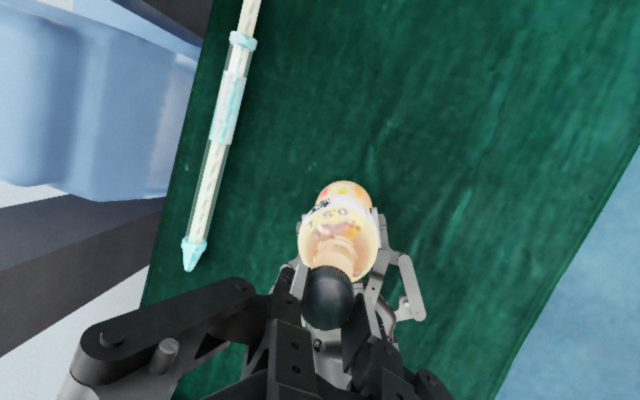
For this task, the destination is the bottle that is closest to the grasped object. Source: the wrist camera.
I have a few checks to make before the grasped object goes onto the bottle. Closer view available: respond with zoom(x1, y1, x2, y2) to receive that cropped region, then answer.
zoom(280, 220, 380, 320)
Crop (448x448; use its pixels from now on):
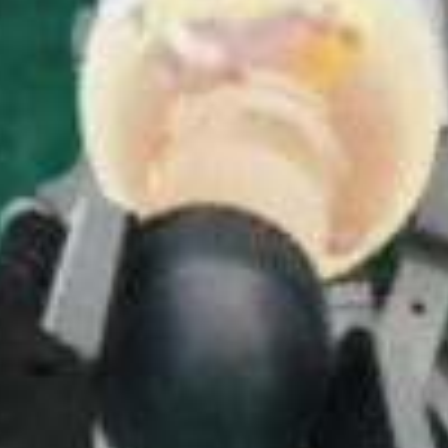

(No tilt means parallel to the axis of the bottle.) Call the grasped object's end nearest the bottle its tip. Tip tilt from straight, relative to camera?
6° away from the camera.

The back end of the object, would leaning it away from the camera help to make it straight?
Yes

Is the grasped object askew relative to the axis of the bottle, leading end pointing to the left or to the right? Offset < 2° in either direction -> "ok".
left

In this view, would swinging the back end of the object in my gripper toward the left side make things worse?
No

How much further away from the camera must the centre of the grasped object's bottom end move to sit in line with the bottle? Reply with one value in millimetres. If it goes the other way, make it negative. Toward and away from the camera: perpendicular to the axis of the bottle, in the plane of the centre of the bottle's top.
0
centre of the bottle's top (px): [240, 228]
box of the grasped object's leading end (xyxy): [83, 201, 327, 436]
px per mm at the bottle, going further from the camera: 6.6
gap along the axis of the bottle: 27 mm
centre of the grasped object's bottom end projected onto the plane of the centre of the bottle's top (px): [223, 227]
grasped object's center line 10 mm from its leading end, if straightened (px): [197, 361]
